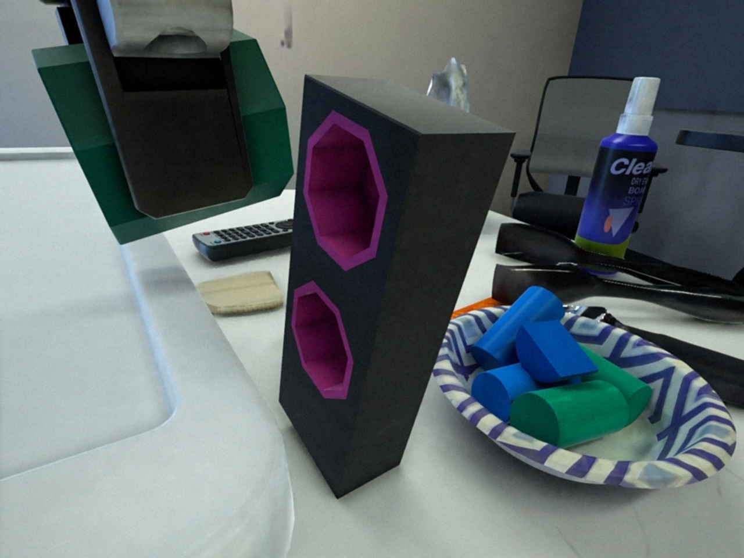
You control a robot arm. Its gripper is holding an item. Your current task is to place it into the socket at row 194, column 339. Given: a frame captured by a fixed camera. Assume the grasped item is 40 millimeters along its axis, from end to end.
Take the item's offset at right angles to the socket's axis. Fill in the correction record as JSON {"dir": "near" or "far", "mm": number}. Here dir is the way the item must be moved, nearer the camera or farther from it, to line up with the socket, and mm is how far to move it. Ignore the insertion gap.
{"dir": "far", "mm": 14.1}
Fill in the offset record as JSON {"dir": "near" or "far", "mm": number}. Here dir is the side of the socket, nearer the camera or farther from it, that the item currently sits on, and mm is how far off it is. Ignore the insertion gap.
{"dir": "near", "mm": 14.1}
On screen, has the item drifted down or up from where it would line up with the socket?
Up
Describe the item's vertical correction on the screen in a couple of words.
Move it down
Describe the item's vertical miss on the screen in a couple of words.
Too far up
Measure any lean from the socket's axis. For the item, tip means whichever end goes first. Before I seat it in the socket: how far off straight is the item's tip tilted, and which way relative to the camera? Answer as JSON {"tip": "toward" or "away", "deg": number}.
{"tip": "toward", "deg": 4.3}
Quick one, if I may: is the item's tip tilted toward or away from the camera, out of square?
Toward
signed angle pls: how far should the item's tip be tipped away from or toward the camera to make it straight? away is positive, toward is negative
+4.3°
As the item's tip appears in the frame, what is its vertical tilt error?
Tip tilted up
